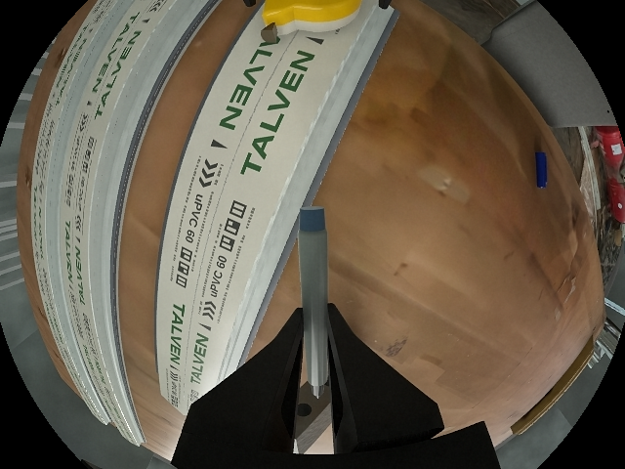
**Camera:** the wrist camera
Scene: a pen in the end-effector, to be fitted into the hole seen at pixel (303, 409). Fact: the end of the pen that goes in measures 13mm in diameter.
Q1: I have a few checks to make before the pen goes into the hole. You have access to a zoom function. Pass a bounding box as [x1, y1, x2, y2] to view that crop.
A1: [260, 340, 380, 460]
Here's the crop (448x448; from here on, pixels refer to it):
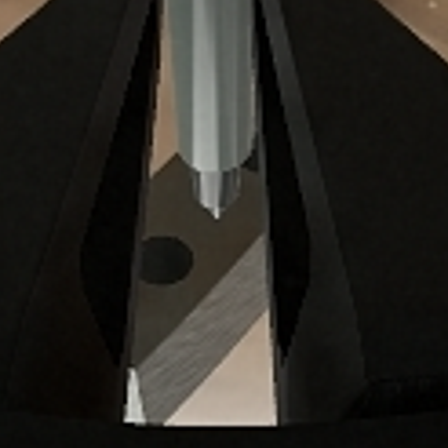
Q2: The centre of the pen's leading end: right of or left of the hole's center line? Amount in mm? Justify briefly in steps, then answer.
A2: Leading end at (216, 214), hole at (161, 260)
Gap along the axis ≈ 36.6 mm
Pushed straight in, it lands at (216, 295)
Its miss has a component of 52.9 px right
Scale that way ≈ 4.44 px/mm
Offset = 52.9 / 4.44 = 11.9 mm
Final answer: right, 11.9 mm
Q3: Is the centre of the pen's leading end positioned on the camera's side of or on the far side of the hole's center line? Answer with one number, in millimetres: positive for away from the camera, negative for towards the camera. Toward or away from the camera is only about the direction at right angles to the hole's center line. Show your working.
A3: Leading end at (216, 214), hole at (161, 260)
Gap along the axis ≈ 36.6 mm
Pushed straight in, it lands at (216, 295)
Its miss has a component of 36.9 px towards the camera
Scale that way ≈ 3.48 px/mm
Offset = 36.9 / 3.48 = 10.6 mm
Final answer: -10.6
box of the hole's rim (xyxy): [129, 235, 194, 286]
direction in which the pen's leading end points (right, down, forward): [0.03, 0.97, 0.26]
